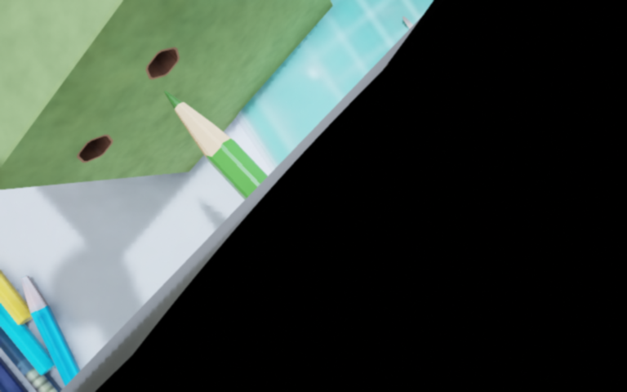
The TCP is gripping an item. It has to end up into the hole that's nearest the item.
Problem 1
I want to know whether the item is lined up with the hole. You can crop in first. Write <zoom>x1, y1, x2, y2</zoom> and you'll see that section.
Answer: <zoom>90, 0, 300, 210</zoom>
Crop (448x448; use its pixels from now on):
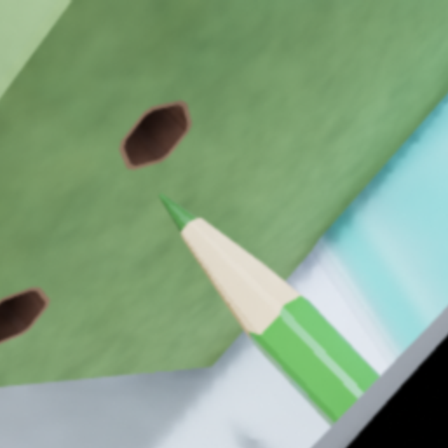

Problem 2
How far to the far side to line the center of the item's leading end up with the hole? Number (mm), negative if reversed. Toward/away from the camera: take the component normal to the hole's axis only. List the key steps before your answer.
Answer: Leading end at [160, 195], hole at [156, 135]
Gap along the axis ≈ 6.9 mm
Pushed straight in, it lands at [119, 152]
Its miss has a component of 12.7 px to the near side
Scale that way ≈ 4.88 px/mm
Offset = 12.7 / 4.88 = 2.6 mm
Answer: 2.6

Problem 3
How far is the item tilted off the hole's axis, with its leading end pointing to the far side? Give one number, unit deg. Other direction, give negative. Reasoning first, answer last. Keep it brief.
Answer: Leading end at [160, 195]
30 mm back along its center line: [342, 386]
If it were straight, that would be at [344, 384]
The difference has a component of 0.2 px to the near side
At about 1.86 px/mm, that's 0.2 / 1.86 = 0.1 mm
Its tail end leans asin(0.1 / 30) = 0° that way
Answer: 0
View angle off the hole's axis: 60 degrees
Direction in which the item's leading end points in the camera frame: [-0.69, -0.72, 0.07]
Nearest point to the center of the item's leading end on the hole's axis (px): [196, 176]
